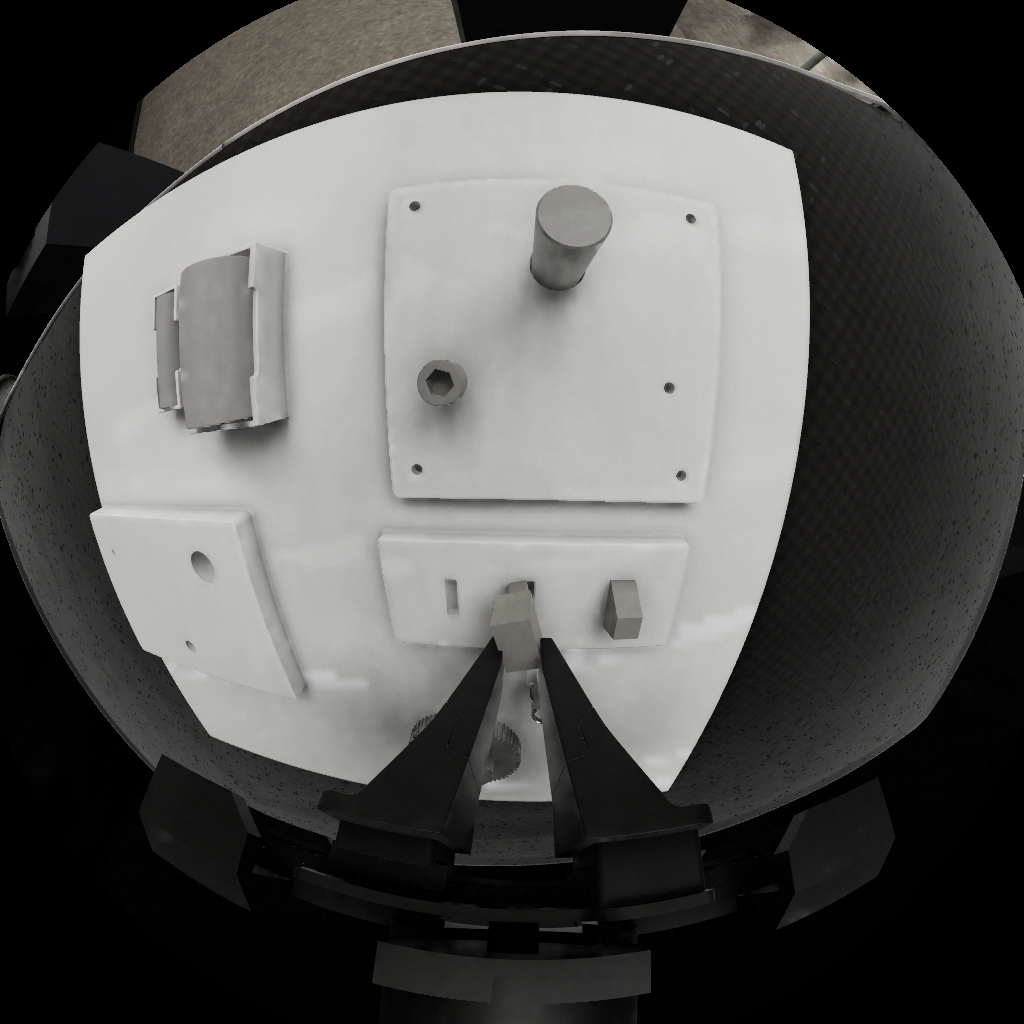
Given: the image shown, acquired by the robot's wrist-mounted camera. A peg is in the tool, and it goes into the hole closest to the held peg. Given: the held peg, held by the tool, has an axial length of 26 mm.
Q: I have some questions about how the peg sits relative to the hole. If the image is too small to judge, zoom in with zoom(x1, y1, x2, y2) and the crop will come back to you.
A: zoom(430, 530, 590, 690)
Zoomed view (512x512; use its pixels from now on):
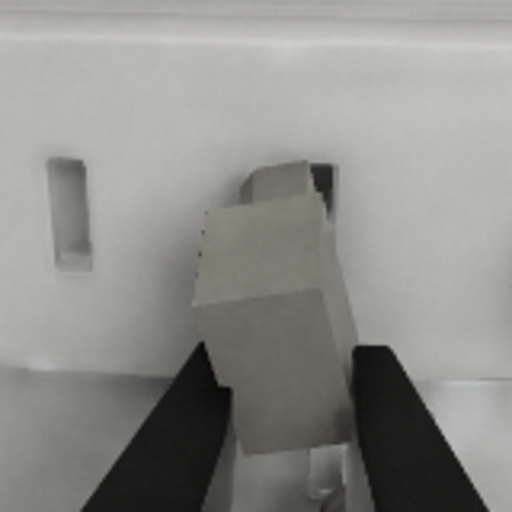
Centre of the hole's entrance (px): (291, 231)
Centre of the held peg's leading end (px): (288, 224)
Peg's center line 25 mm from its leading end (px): (280, 371)
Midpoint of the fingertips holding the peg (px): (306, 359)
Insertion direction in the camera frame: [0.03, -0.36, 0.93]
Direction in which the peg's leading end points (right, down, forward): [0.05, -0.39, 0.92]
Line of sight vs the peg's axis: 36 degrees
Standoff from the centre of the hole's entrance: 3.9 mm
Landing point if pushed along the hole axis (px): (288, 205)

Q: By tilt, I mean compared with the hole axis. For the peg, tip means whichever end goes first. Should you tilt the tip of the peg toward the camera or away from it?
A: away

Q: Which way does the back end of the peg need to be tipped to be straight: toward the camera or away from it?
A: The back end needs to be tipped toward the camera.

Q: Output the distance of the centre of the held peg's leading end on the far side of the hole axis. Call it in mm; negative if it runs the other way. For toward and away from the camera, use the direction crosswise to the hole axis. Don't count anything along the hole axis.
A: -3.7

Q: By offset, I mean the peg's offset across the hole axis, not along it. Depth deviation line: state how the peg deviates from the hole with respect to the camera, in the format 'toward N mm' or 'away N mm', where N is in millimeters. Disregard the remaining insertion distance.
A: toward 3.7 mm
